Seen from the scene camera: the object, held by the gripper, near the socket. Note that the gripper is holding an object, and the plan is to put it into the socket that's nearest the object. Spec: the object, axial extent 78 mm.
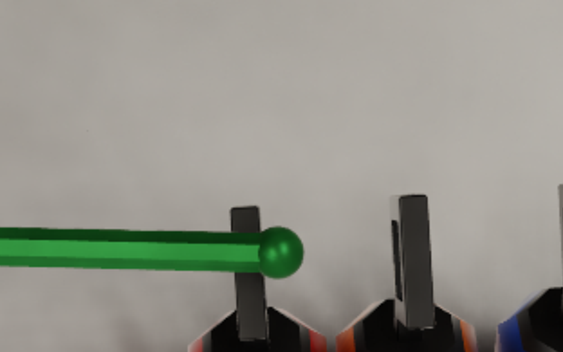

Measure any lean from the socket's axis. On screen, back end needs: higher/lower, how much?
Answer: Lower, 5°
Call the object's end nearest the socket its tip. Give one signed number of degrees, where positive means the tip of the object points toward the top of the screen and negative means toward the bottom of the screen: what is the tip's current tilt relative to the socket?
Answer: -5
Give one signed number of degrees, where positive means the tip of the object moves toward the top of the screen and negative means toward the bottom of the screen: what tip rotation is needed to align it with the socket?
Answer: 5
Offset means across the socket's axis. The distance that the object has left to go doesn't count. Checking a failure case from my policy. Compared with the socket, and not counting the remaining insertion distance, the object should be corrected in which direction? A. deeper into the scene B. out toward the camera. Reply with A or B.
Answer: A
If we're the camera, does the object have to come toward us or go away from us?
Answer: away from us
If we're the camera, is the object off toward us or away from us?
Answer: toward us
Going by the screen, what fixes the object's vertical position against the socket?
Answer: Bring it lower
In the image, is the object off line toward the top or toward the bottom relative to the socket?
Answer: Toward the top
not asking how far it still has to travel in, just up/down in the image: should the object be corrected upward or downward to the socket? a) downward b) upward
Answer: a
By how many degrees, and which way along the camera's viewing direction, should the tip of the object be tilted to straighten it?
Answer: 6° away from the camera
